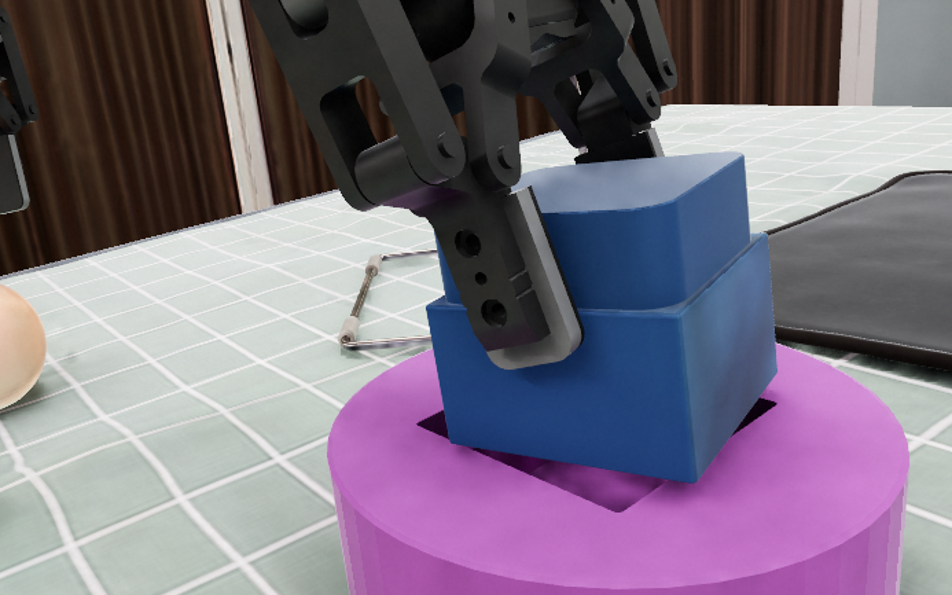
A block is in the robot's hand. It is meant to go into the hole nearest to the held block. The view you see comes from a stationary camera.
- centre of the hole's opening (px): [590, 413]
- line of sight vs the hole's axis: 63 degrees
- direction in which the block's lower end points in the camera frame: [0.20, 0.95, 0.25]
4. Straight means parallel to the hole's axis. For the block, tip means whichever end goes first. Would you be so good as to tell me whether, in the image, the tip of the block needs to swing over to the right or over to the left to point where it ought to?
It needs to swing 4° over to the left.
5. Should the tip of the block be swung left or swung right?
It should be swung left.
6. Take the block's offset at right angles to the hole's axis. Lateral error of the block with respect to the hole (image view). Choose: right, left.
Right
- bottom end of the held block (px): [614, 407]
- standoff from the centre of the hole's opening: 3 mm
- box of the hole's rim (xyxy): [414, 346, 779, 514]
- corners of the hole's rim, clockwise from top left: [414, 424], [570, 346], [779, 402], [619, 514]
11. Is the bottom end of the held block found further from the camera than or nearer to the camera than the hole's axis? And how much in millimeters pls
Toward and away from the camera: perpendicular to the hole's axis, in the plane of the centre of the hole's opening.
nearer, 3 mm
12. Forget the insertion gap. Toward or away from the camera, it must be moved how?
Away from the camera
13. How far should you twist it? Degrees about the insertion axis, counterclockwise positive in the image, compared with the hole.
-13
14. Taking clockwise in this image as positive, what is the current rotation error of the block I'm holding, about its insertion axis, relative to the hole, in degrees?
-13°
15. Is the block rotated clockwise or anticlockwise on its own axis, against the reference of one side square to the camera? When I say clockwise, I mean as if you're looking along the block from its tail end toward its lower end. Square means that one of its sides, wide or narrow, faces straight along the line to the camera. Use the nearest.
clockwise
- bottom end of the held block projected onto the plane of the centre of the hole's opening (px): [614, 418]
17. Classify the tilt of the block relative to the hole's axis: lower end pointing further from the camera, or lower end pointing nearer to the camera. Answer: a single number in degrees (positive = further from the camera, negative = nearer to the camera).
-2
